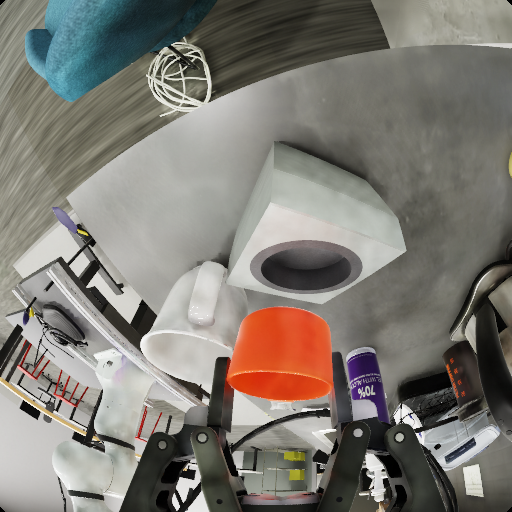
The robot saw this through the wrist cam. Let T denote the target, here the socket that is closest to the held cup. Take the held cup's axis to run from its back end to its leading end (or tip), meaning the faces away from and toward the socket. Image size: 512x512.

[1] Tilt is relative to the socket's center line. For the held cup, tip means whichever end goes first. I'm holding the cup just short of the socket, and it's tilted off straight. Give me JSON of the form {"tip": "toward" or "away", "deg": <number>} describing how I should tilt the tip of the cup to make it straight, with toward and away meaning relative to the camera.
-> {"tip": "toward", "deg": 15.5}

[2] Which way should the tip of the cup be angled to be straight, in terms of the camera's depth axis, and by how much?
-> Toward the camera, 15.5°
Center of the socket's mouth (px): (306, 272)
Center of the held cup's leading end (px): (285, 329)
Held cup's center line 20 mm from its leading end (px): (282, 361)
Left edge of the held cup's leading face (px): (242, 326)
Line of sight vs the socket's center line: 62.6°
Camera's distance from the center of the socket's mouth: 15.3 cm
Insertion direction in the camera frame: [0.10, -0.86, 0.51]
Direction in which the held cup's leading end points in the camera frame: [0.14, -0.69, 0.71]
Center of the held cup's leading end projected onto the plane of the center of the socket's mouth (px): (288, 273)
